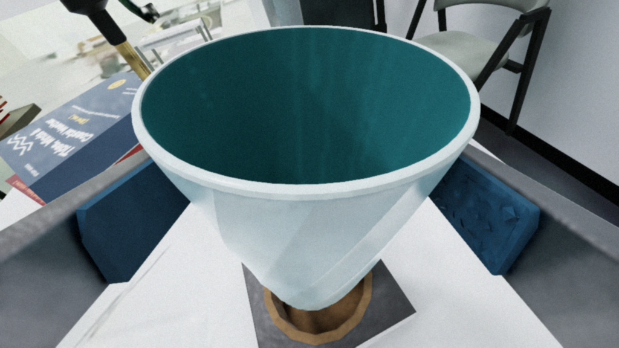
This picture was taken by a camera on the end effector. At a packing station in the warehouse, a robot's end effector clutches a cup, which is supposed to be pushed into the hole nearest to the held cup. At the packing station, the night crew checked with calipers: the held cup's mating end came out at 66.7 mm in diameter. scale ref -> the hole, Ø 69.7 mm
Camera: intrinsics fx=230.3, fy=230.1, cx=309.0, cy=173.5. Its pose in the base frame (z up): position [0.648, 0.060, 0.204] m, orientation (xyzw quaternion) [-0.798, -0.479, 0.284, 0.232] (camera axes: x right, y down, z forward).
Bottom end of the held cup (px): (310, 261)
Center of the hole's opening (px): (315, 276)
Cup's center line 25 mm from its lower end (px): (309, 244)
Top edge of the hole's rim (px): (314, 232)
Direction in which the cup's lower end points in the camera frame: [0.01, 0.68, 0.73]
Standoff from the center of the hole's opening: 20.0 mm
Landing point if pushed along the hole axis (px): (316, 271)
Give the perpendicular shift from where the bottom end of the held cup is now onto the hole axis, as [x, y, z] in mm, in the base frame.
[3.0, -2.1, 0.0]
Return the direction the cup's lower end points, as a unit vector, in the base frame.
[-0.06, -0.21, -0.98]
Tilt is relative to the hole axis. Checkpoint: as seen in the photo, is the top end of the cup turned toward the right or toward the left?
right
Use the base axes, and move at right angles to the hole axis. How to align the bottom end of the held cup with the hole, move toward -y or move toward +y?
-y
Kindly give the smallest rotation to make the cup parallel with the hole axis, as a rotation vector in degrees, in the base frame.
[12, -3, 0]
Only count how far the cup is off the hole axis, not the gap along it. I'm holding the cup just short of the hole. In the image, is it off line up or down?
up
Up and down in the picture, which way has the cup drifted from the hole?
Up
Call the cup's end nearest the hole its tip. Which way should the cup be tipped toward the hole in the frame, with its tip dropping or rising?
rising
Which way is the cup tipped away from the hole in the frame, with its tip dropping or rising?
dropping
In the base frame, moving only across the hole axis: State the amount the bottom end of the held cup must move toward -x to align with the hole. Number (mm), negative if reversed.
-3.0
